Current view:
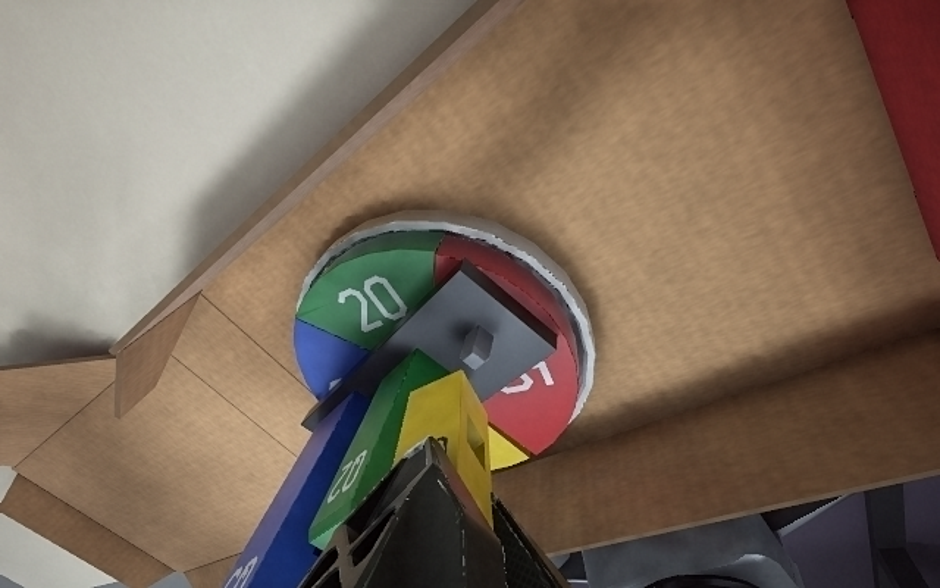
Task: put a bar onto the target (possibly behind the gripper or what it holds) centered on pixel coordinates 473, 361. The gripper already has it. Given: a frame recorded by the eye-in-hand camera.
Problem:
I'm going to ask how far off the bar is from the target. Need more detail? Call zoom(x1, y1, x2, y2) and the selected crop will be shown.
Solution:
zoom(310, 250, 560, 500)
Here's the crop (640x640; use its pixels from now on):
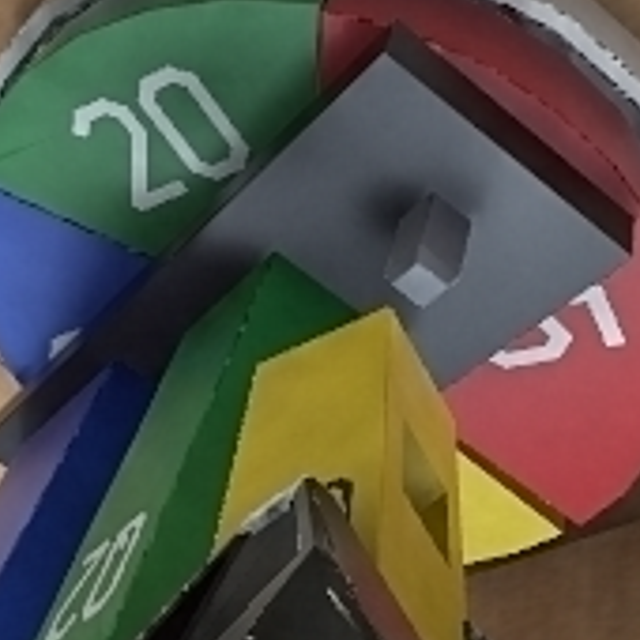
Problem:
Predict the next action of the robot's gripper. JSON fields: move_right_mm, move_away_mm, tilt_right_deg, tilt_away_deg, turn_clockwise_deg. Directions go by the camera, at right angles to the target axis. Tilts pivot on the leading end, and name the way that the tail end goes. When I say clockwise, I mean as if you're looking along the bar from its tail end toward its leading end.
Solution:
{"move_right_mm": 3.3, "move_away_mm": 6.6, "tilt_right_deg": -7, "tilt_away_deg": 15, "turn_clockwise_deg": -22}
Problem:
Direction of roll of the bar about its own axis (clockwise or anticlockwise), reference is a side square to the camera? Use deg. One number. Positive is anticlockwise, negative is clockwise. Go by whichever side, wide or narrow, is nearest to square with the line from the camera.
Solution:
31.5
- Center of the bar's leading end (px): (356, 393)
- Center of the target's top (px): (419, 285)
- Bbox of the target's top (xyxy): [384, 258, 454, 313]
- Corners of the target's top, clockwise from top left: (384, 284), (416, 258), (454, 287), (422, 313)
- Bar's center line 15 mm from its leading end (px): (348, 496)
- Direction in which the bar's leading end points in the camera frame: [0.00, -0.33, 0.94]
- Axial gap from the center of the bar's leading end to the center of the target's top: 24 mm
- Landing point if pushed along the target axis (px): (403, 235)
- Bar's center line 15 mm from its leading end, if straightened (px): (317, 525)
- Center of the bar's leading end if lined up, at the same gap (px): (377, 447)
